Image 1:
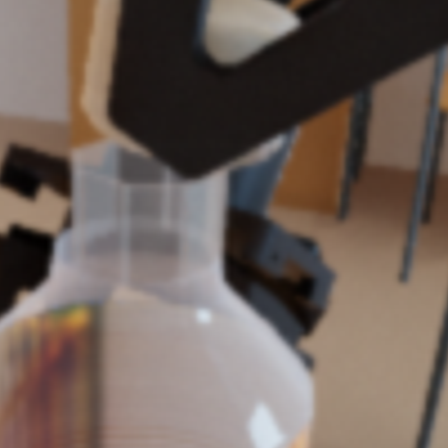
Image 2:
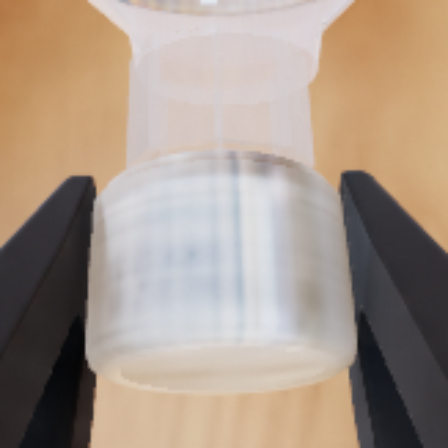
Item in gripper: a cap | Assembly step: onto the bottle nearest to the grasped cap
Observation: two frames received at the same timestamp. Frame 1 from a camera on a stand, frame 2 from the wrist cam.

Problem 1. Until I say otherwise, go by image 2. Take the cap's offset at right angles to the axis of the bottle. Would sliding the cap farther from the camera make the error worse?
No

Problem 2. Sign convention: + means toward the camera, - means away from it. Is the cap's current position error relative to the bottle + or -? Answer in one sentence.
The error is +.

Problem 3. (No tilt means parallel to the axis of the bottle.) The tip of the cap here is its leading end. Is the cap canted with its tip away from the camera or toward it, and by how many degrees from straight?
Tip away from the camera, 8°

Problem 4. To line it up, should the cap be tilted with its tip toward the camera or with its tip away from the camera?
Tilt it 8° with its tip toward the camera.

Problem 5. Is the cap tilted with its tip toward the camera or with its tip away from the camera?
It's tilted 8° with its tip away from the camera.
